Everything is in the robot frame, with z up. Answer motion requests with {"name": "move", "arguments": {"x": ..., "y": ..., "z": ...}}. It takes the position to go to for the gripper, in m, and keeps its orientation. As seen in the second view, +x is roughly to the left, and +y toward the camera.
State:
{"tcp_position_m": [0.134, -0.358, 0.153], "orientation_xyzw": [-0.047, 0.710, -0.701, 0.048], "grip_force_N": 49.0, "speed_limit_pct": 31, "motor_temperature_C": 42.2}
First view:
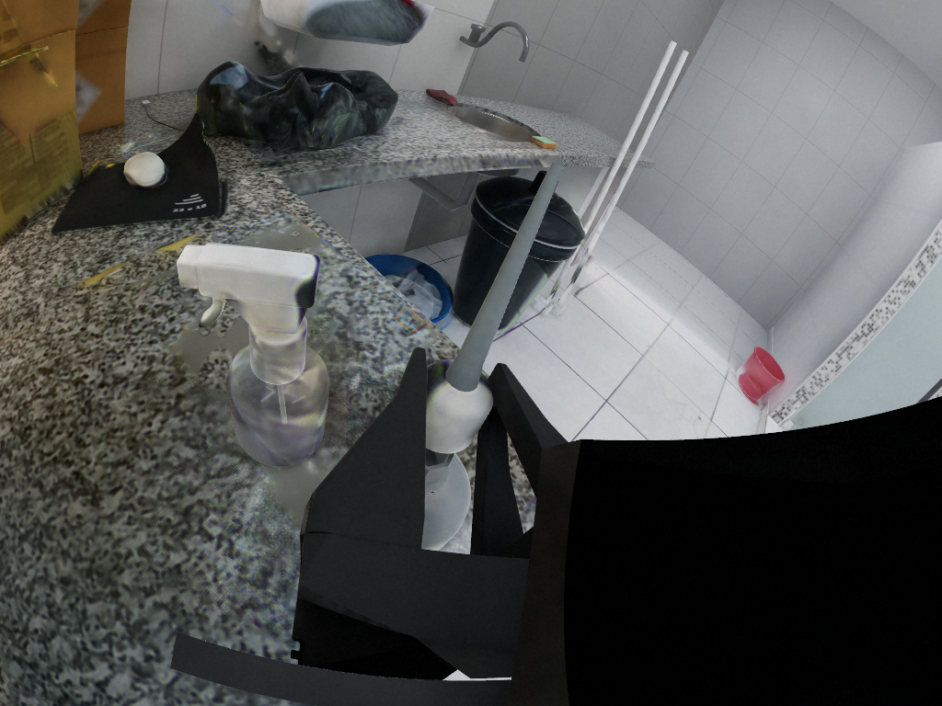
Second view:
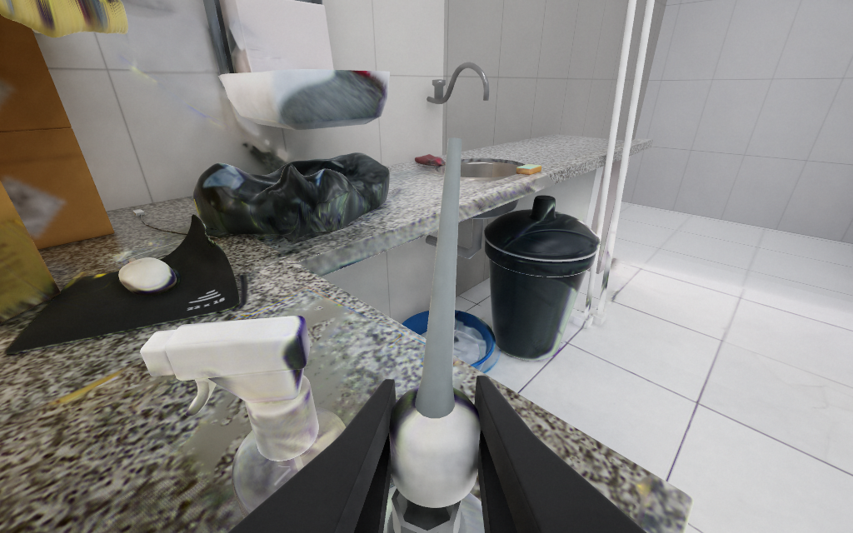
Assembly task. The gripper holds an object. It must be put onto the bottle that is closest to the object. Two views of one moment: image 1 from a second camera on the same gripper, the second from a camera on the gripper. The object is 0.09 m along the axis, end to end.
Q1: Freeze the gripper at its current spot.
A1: {"name": "move", "arguments": {"x": 0.134, "y": -0.358, "z": 0.153}}
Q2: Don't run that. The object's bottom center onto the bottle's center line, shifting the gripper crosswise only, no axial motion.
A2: {"name": "move", "arguments": {"x": 0.135, "y": -0.352, "z": 0.153}}
